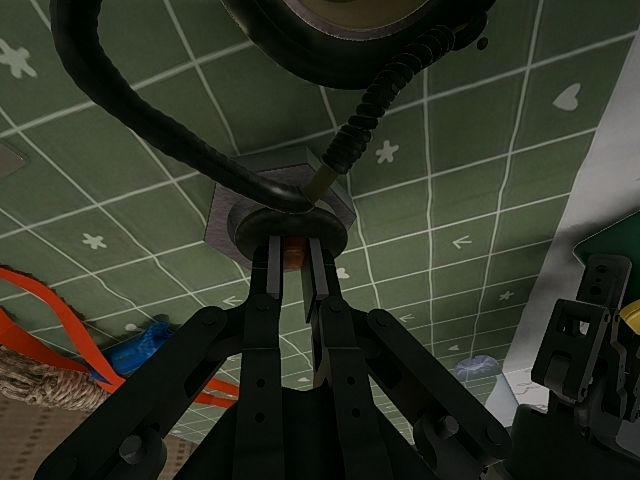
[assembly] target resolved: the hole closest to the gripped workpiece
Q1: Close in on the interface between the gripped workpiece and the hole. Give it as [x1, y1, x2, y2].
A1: [130, 90, 400, 360]
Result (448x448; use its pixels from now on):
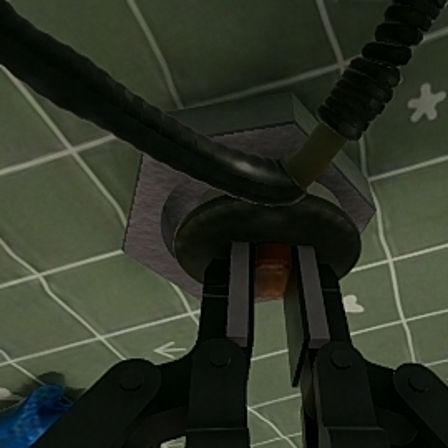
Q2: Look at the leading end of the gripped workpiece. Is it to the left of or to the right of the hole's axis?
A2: right
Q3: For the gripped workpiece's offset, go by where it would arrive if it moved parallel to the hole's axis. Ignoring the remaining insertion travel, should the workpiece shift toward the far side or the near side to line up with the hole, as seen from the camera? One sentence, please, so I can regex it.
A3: It should shift toward the far side.
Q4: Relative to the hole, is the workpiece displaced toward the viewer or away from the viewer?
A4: Toward the viewer
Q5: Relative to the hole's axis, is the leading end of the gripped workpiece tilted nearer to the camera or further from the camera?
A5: nearer
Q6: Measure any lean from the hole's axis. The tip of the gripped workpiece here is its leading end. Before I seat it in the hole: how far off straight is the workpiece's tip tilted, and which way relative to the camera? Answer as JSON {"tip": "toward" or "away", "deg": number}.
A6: {"tip": "toward", "deg": 13}
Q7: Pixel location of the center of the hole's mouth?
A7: (248, 231)
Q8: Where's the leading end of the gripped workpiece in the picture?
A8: (269, 220)
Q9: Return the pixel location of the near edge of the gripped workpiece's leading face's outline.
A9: (269, 170)
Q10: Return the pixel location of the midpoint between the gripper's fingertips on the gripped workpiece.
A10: (269, 281)
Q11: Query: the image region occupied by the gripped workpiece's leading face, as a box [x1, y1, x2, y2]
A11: [193, 170, 342, 259]
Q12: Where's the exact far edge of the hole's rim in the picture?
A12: (250, 288)
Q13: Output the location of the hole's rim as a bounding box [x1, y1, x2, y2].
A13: [160, 159, 331, 288]
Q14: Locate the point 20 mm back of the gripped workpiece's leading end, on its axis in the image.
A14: (269, 272)
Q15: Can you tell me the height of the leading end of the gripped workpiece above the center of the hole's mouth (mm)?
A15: 7 mm
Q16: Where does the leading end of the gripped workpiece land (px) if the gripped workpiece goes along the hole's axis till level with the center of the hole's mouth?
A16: (268, 207)
